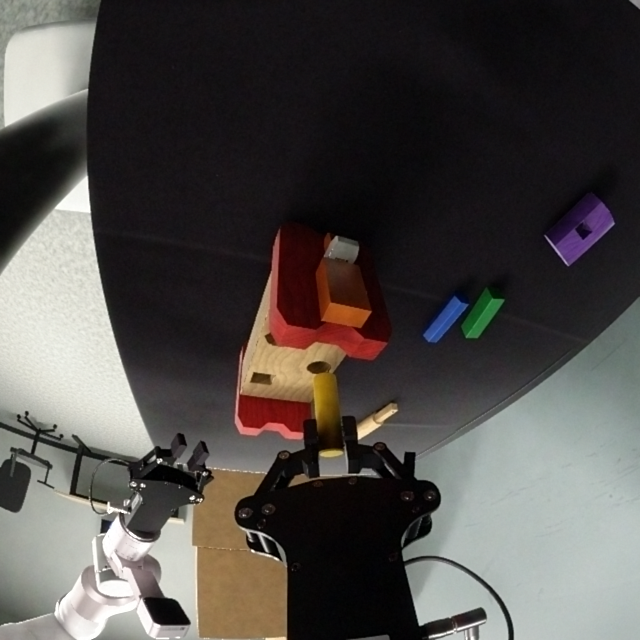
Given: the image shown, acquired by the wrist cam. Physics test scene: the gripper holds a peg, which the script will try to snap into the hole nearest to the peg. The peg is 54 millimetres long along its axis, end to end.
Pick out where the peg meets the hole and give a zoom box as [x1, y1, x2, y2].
[280, 350, 410, 480]
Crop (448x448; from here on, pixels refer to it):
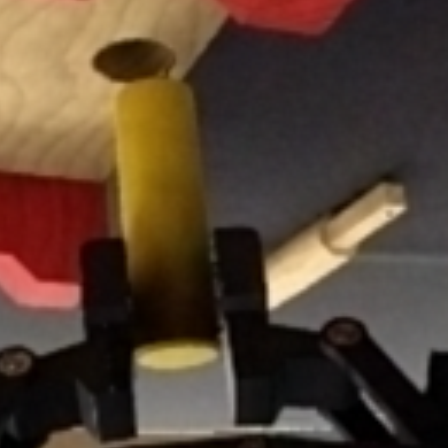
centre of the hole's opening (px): (133, 61)
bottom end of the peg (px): (153, 93)
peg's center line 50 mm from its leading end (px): (176, 336)
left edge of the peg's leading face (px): (113, 97)
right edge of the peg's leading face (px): (192, 90)
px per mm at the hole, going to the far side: 2.6
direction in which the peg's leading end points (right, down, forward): [-0.07, -0.76, 0.64]
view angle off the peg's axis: 61°
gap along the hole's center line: 6 mm
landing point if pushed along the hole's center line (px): (150, 68)
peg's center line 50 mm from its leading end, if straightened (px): (174, 335)
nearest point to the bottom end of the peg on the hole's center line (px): (135, 87)
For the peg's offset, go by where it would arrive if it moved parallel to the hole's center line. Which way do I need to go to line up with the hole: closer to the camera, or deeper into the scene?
Closer to the camera.
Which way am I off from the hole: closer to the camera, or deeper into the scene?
Deeper into the scene.
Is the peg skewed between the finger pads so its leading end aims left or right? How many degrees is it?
0°
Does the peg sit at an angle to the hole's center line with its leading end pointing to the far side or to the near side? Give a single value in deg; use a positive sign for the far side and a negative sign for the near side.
-1
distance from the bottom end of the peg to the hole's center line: 5 mm
